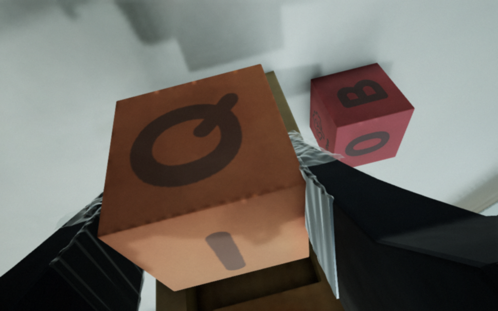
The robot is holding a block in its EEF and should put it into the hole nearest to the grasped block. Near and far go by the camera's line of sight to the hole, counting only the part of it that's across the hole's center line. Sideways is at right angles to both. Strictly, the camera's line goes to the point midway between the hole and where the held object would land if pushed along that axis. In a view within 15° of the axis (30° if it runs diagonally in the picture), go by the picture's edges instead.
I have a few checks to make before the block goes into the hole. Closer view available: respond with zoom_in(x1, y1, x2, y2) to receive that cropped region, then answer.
zoom_in(140, 71, 380, 311)
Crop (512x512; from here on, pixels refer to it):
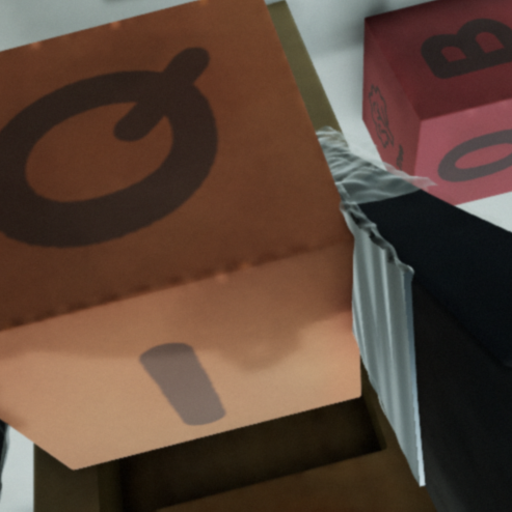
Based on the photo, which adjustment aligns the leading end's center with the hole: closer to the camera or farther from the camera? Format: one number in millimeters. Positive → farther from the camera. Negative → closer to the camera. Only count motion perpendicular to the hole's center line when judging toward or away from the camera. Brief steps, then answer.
Leading end at [194, 305], hole at [217, 351]
Gap along the axis ≈ 16.8 mm
Pushed straight in, it lands at [212, 340]
Its miss has a component of 11.5 px farther from the camera
Scale that way ≈ 4.34 px/mm
Offset = 11.5 / 4.34 = 2.6 mm
Answer: -2.6
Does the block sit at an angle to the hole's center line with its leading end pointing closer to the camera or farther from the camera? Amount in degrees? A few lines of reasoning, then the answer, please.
If it were straight, the block would be seen about 30° from end-on
It's seen about 30° from end-on
Its tail end leans 30 - 30 = 0°
Answer: 0°
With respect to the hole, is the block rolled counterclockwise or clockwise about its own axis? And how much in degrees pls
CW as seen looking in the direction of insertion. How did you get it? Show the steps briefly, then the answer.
Across its leading end, its midline runs from [68, 338] to [320, 272]
Matched to the hole, that would run from [68, 338] to [320, 272]
So it's rolled about 0°
Answer: 0°
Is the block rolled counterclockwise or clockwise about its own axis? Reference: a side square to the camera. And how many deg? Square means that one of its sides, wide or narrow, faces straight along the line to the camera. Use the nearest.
13° clockwise
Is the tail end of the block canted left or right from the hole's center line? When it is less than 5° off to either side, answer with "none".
none
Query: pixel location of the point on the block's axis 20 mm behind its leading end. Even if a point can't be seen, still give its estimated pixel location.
[168, 250]
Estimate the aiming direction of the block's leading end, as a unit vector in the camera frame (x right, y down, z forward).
[0.17, 0.61, 0.77]
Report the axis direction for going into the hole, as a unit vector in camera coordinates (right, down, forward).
[0.18, 0.60, 0.78]
